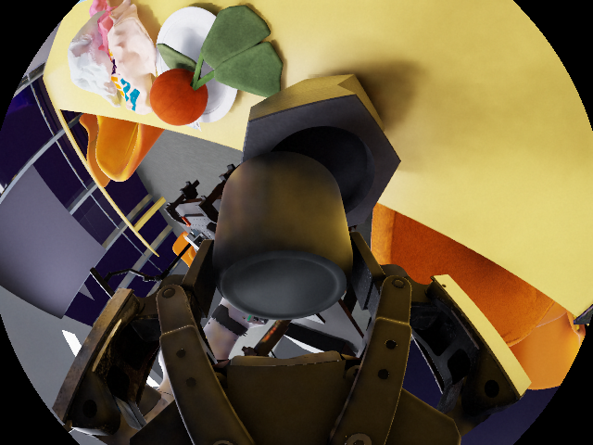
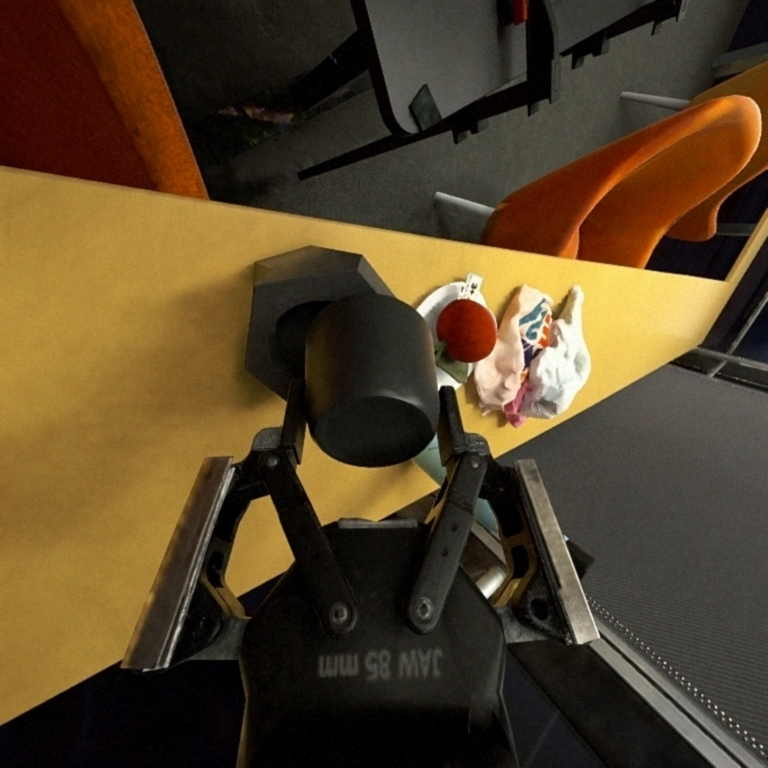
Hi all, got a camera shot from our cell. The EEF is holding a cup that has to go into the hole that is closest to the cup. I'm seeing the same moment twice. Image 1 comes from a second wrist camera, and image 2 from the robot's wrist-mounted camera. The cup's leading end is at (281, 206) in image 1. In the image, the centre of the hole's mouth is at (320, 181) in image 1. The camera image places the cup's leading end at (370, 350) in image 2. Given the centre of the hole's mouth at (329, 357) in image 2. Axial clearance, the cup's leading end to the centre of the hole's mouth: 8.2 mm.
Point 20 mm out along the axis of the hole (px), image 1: (327, 199)
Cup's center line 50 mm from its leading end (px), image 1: (284, 263)
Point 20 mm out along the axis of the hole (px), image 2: (324, 373)
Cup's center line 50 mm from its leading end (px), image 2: (371, 407)
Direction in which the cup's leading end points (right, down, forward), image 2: [-0.05, -0.67, 0.74]
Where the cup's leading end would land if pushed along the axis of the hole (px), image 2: (370, 344)
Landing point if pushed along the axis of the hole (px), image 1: (280, 199)

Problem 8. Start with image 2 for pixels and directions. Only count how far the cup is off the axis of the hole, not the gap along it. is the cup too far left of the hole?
no

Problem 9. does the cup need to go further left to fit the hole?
yes

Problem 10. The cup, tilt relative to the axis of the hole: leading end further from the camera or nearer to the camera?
Nearer

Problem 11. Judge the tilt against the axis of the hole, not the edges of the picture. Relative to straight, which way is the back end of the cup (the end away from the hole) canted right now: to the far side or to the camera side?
Far side

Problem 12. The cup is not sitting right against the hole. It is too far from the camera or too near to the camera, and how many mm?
Too near to the camera, by 16.7 mm.

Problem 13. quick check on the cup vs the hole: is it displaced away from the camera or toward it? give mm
toward the camera, 16.7 mm

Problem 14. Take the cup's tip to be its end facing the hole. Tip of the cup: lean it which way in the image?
Right

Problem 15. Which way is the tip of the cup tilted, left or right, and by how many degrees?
Left, 5 degrees

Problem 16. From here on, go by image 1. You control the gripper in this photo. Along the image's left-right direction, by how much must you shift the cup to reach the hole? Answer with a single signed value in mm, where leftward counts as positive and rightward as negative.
-29.9 mm

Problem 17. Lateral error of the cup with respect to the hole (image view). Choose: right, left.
Left
